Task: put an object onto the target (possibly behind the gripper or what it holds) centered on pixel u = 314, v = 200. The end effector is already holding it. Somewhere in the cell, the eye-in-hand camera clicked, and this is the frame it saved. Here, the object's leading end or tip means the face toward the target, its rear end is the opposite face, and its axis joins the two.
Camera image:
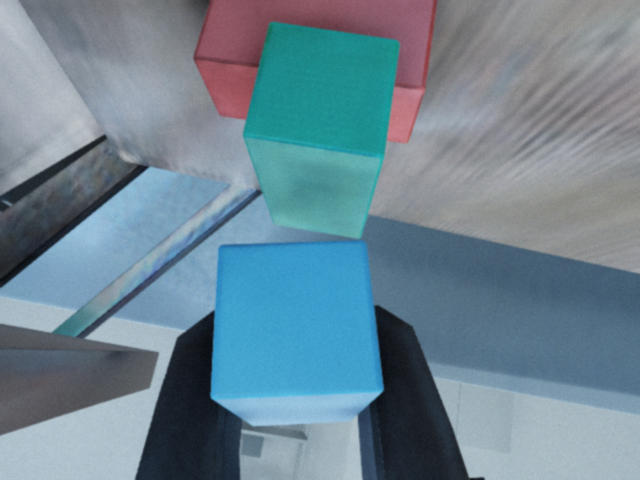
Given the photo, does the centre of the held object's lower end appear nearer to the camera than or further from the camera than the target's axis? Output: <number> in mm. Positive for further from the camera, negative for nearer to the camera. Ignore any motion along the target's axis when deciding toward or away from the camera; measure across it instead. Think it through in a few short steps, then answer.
Leading end at (296,294), target at (314,200)
Gap along the axis ≈ 25.5 mm
Pushed straight on, it lands at (314,199)
Its miss has a component of 0.3 px nearer to the camera
Scale that way ≈ 1.33 px/mm
Offset = 0.3 / 1.33 = 0.2 mm
=> -0.2
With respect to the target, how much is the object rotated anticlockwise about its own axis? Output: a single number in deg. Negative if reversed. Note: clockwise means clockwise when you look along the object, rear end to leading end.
-1
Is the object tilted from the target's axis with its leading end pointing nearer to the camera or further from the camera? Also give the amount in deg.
12° further
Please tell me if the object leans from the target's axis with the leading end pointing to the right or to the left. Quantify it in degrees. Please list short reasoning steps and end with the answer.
Leading end at (296,294)
20 mm back along its center line: (298,376)
If it were straight, that would be at (280,376)
The difference has a component of 17.4 px to the right
At about 4.29 px/mm, that's 17.4 / 4.29 = 4.1 mm
Its rear end leans asin(4.1 / 20) = 12° that way, so its leading end points to the left
=> 12° left
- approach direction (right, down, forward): [0.17, -0.95, 0.27]
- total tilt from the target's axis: 17°
